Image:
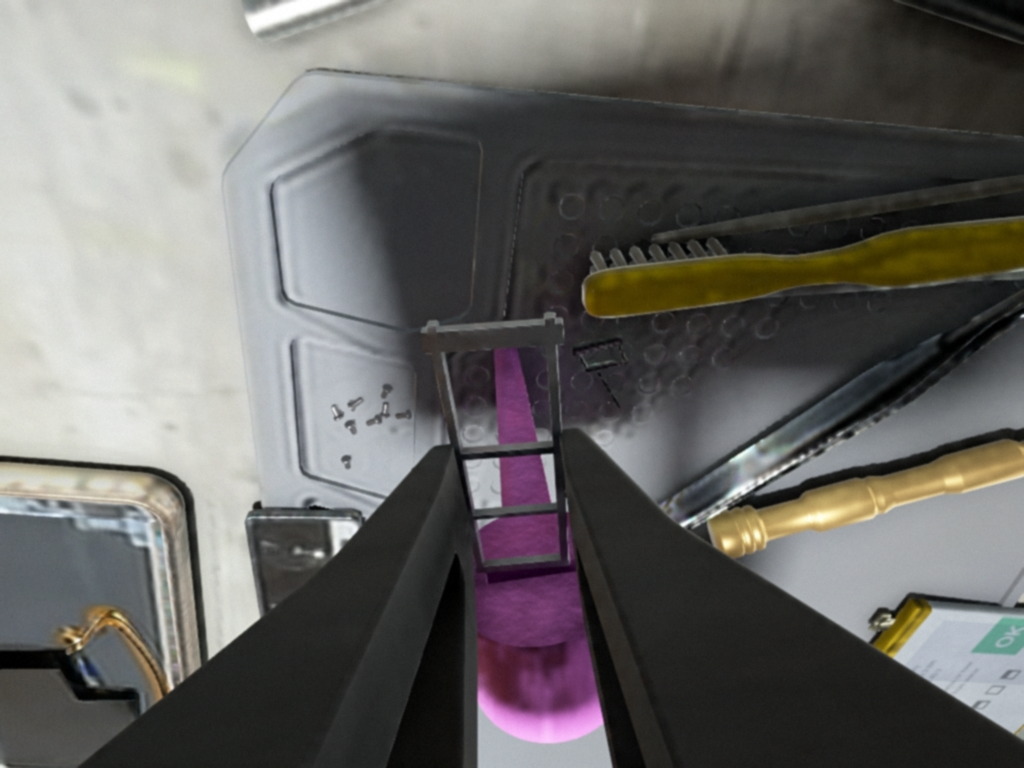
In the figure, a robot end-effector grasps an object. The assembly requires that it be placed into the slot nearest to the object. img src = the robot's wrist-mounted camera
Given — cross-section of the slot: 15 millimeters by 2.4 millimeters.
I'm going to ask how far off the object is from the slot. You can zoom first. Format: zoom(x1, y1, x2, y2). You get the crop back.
zoom(320, 220, 780, 680)
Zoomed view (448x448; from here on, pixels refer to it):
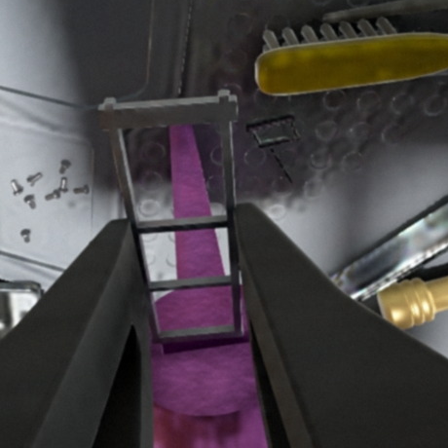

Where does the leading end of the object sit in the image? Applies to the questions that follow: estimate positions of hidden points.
(197, 339)

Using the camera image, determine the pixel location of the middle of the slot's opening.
(209, 341)

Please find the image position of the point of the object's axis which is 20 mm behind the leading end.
(183, 239)

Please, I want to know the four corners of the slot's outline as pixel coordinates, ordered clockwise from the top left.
(161, 342), (256, 329), (259, 340), (161, 354)

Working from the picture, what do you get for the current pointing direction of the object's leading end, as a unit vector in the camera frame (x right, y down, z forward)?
[0.11, 0.83, 0.55]

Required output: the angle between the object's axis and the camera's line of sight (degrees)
42

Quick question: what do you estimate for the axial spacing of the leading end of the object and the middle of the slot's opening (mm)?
1

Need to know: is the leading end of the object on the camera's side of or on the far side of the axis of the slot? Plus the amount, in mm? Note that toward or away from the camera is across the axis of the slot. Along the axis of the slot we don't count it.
0 mm

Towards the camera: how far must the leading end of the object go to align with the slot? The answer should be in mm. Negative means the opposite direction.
0

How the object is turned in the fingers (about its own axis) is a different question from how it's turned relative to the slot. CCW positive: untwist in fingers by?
+5°

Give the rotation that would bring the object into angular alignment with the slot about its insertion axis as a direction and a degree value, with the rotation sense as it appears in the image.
anticlockwise 7 deg

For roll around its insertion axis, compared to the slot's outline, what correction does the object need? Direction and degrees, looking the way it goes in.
Counterclockwise 7°

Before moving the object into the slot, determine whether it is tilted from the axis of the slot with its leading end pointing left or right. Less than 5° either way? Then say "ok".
ok

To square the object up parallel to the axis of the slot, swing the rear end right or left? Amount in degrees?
1° left

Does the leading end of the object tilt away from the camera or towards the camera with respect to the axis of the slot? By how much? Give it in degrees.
0°

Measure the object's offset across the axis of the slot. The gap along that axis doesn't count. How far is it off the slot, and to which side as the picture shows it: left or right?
2 mm to the left

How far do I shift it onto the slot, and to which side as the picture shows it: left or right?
2 mm to the right
